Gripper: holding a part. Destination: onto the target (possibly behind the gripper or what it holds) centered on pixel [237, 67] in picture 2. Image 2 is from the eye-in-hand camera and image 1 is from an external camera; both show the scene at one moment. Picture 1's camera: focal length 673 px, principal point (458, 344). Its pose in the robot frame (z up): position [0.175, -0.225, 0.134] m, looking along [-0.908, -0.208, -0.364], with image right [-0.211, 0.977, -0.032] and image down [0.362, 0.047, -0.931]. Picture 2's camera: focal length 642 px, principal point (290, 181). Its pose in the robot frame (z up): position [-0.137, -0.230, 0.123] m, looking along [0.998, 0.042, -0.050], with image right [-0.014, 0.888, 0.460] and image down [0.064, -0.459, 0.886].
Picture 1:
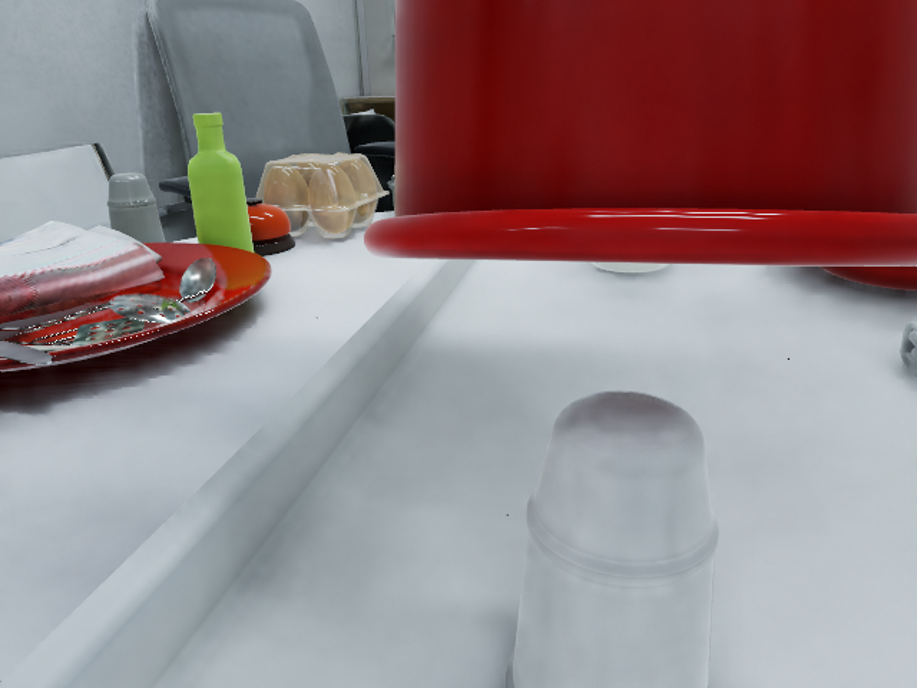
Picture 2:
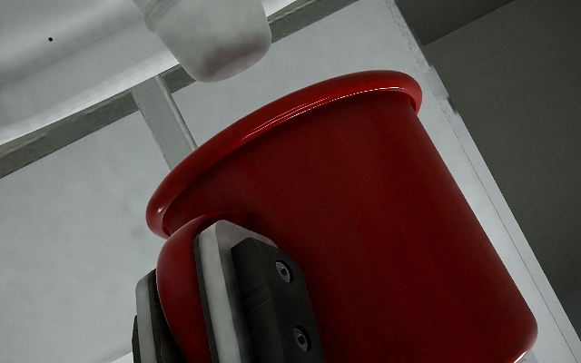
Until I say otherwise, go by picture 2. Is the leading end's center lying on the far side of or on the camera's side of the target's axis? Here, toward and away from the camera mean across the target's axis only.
Far side

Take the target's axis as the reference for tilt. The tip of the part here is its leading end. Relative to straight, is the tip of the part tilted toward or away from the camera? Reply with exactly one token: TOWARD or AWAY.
AWAY
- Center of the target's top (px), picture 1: (627, 412)
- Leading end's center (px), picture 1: (639, 258)
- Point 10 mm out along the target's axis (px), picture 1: (630, 363)
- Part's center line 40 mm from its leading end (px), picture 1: (650, 6)
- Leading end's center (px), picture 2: (283, 156)
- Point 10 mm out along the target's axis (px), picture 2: (251, 95)
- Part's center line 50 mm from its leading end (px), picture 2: (359, 302)
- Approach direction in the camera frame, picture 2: [-0.46, -0.89, 0.05]
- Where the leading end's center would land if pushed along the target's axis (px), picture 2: (237, 69)
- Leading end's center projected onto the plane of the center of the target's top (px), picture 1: (628, 420)

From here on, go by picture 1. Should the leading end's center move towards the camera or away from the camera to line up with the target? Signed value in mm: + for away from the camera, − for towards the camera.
3.5

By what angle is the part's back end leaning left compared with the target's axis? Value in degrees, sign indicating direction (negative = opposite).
1
